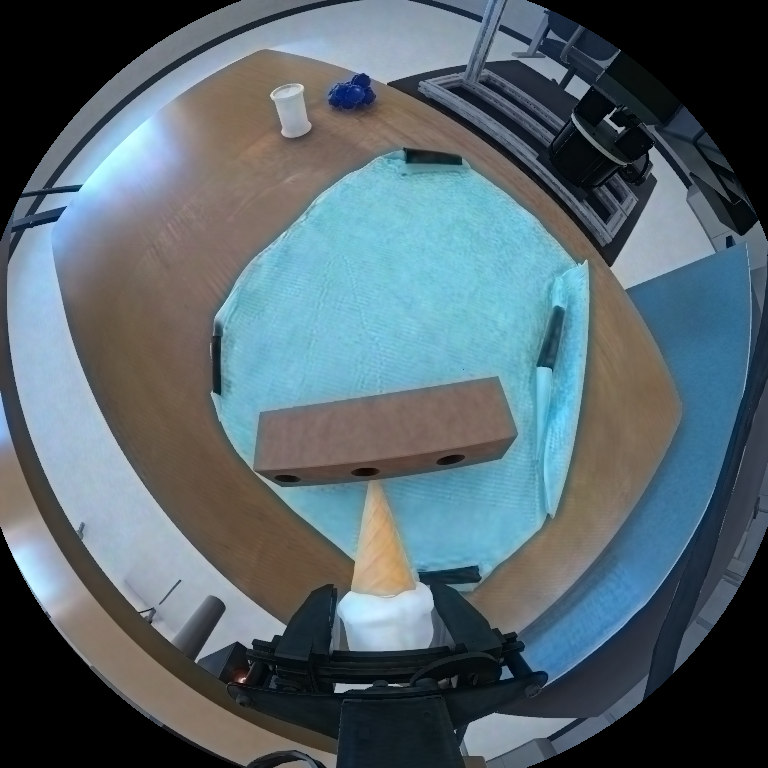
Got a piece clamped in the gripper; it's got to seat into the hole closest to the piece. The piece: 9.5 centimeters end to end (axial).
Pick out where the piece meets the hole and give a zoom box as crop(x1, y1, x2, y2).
crop(290, 450, 440, 600)
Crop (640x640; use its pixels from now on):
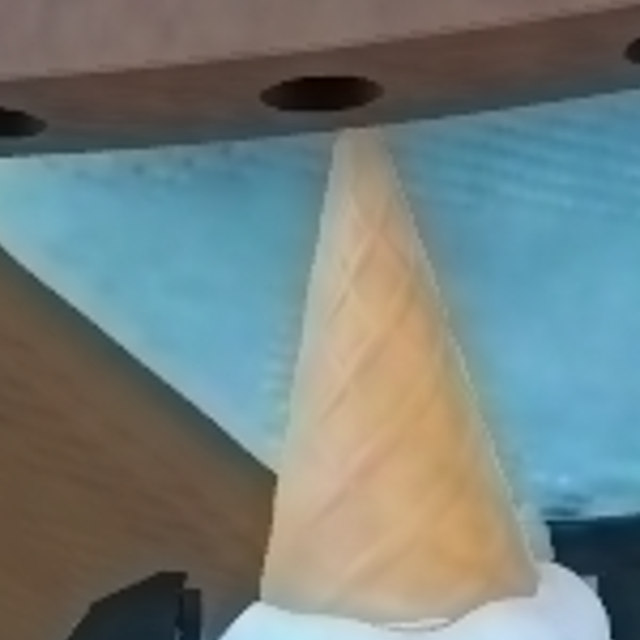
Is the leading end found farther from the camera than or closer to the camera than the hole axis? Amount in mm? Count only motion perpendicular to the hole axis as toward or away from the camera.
1.7 mm farther
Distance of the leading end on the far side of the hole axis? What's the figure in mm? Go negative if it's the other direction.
1.7
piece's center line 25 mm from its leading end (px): (377, 347)
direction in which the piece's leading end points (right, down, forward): [-0.09, -0.84, 0.54]
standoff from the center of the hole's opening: 4.0 mm
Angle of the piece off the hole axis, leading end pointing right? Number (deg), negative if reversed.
0
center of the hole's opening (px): (322, 95)
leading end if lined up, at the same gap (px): (324, 128)
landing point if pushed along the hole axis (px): (356, 96)
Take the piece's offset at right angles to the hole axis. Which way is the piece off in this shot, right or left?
It's off to the right.
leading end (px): (358, 130)
